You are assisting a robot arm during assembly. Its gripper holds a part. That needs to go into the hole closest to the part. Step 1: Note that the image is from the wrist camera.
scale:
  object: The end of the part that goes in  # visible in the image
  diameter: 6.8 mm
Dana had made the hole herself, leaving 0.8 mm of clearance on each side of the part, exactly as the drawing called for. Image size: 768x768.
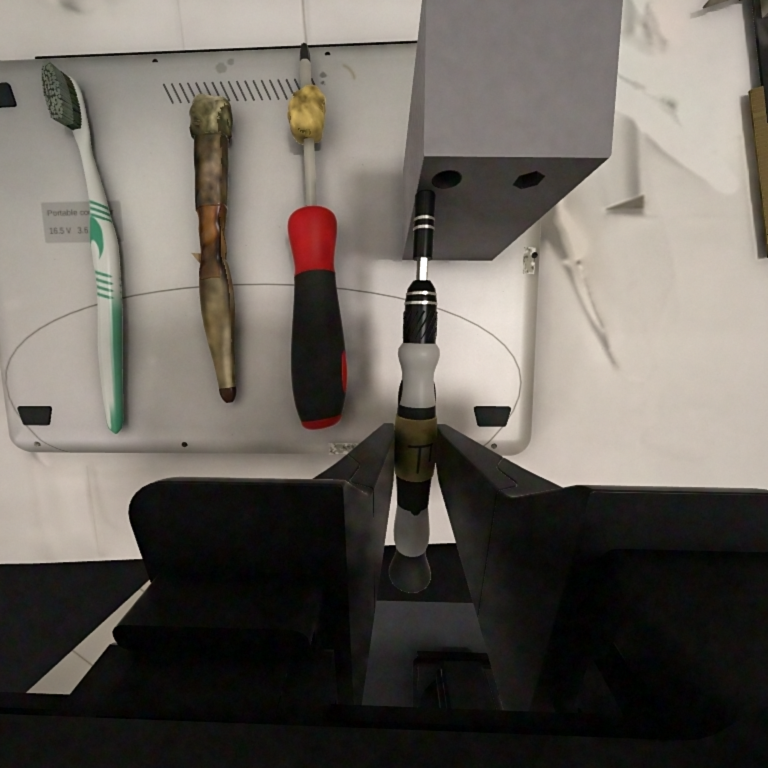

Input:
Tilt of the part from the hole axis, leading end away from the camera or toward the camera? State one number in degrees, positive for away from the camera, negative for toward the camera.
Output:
-4

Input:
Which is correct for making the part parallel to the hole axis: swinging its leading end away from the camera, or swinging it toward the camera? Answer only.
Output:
away

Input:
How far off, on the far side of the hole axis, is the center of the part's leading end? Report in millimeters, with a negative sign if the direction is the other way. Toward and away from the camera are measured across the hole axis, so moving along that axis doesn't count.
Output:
4

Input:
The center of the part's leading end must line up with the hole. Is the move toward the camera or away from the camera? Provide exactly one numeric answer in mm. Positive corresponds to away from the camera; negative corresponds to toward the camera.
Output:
-4

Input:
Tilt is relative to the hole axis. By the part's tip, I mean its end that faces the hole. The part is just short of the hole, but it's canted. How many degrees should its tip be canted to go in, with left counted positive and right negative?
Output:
+2°

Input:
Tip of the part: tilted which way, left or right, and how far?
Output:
2° to the right
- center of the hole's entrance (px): (446, 179)
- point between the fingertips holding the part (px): (410, 436)
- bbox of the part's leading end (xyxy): [414, 188, 435, 198]
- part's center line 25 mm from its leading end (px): (421, 276)
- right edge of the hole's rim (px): (461, 178)
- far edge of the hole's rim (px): (446, 188)
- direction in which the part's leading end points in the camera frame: [0.02, -0.98, -0.17]
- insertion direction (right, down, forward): [0.00, -1.00, -0.09]
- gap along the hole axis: 2 mm
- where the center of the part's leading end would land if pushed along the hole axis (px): (425, 188)
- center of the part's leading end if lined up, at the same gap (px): (446, 185)
